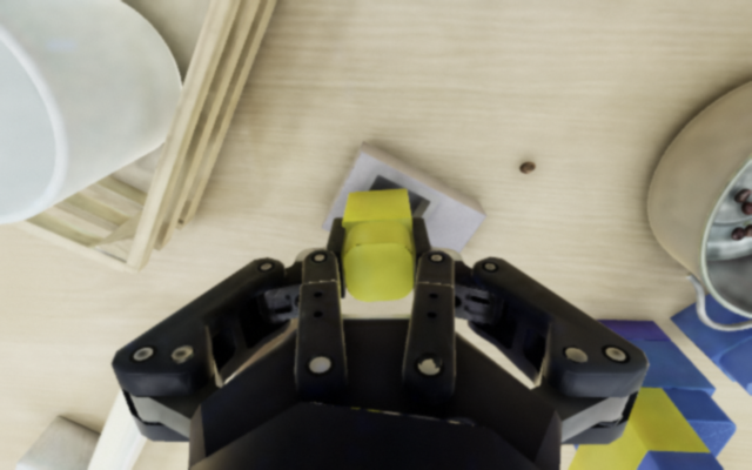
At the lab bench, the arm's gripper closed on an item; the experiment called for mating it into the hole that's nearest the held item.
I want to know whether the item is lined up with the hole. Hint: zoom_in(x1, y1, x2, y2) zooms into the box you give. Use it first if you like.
zoom_in(270, 100, 480, 310)
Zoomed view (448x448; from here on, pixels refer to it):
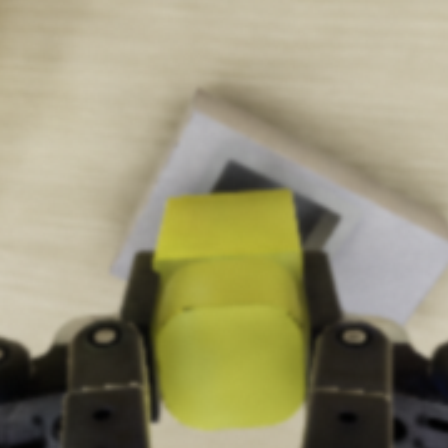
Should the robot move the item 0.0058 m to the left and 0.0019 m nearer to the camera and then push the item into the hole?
Not yet. That move goes the wrong way. Turn the item 32 degrees clockwise, as seen from its tail end. Move the item 0.0058 m to the right and 0.0019 m nearer to the camera. Then push it straight in.
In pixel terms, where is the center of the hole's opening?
(255, 240)
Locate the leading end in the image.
(233, 250)
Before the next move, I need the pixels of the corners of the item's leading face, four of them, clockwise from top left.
(166, 197), (291, 188), (296, 299), (179, 307)
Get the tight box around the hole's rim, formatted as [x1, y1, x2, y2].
[171, 158, 343, 314]
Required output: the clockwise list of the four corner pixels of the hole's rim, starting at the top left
(229, 158), (343, 216), (279, 314), (171, 263)
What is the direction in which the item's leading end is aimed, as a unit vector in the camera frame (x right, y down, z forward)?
[0.01, -0.44, 0.90]
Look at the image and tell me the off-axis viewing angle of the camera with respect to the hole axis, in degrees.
24
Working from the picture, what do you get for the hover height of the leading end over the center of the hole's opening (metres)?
0.0015
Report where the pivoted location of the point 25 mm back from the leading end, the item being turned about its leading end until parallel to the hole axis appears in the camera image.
(232, 296)
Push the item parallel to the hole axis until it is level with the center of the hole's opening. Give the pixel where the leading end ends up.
(233, 247)
